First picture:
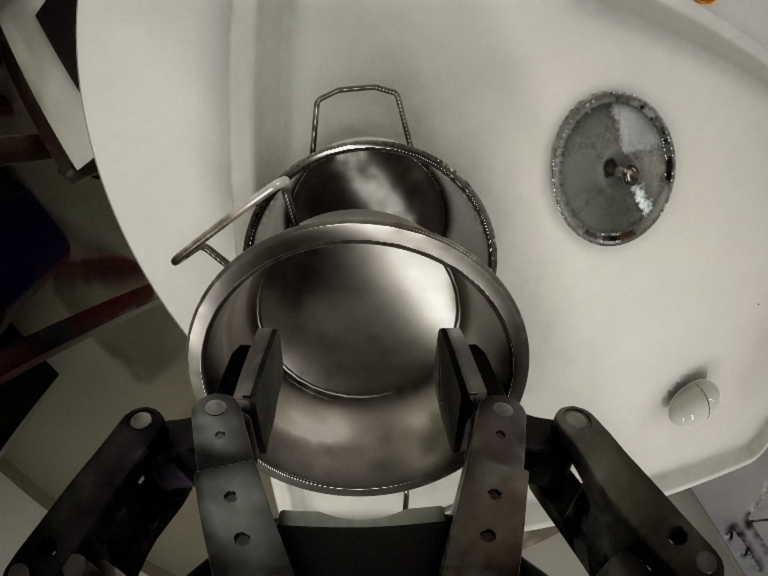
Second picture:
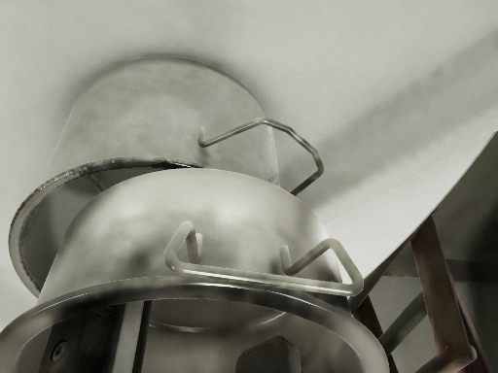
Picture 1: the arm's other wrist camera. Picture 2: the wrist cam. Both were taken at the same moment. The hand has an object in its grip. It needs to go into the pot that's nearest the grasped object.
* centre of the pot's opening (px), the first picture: [370, 274]
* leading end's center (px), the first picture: [358, 317]
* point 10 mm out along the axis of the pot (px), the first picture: [371, 286]
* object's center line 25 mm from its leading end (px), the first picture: [357, 355]
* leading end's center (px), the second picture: [200, 260]
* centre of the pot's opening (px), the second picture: [157, 269]
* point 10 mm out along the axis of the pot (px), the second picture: [154, 293]
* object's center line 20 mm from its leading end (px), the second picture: [197, 313]
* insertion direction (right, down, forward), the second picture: [-0.03, -0.67, 0.74]
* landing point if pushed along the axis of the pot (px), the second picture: [201, 253]
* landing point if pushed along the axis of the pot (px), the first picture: [358, 314]

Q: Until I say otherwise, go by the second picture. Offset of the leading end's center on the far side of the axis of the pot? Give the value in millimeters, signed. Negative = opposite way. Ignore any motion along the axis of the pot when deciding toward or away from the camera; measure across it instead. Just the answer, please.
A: -10.1

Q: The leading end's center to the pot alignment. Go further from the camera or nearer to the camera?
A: further

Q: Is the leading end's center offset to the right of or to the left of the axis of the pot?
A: right

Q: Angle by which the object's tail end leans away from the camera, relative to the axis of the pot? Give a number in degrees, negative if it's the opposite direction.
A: 0.8

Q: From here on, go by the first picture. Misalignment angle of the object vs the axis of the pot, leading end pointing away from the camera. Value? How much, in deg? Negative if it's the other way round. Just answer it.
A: 0.7
